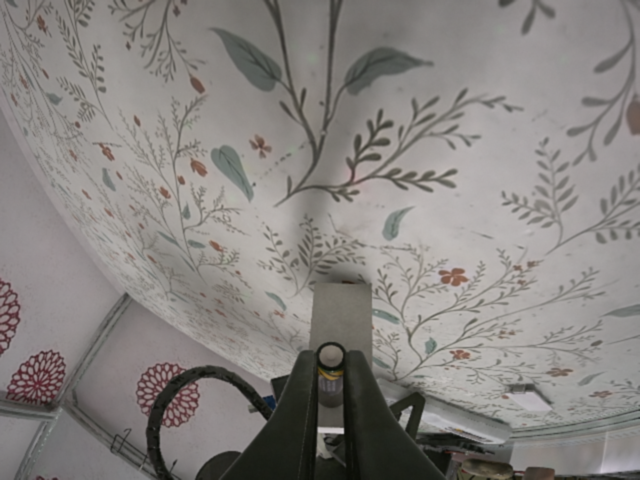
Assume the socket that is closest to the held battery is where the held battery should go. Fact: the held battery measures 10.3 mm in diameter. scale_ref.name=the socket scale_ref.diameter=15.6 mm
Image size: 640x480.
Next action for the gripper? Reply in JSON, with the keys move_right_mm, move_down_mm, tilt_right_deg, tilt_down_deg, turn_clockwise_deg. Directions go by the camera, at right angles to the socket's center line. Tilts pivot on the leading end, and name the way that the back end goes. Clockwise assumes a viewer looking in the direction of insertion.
{"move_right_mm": 0.1, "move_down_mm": 1.6, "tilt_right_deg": 0, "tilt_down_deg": 1, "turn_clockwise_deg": 0}
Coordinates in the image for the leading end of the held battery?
(331, 384)
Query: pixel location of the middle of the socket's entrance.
(331, 391)
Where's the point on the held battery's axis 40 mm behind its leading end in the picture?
(331, 358)
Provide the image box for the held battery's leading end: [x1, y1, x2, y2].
[319, 373, 342, 395]
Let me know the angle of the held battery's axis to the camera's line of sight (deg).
12 degrees
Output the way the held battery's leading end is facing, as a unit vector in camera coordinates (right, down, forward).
[0.03, 0.62, 0.78]
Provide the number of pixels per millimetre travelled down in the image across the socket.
2.1
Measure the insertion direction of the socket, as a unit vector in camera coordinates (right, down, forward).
[0.03, 0.61, 0.79]
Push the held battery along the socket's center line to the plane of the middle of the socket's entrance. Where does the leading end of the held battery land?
(331, 388)
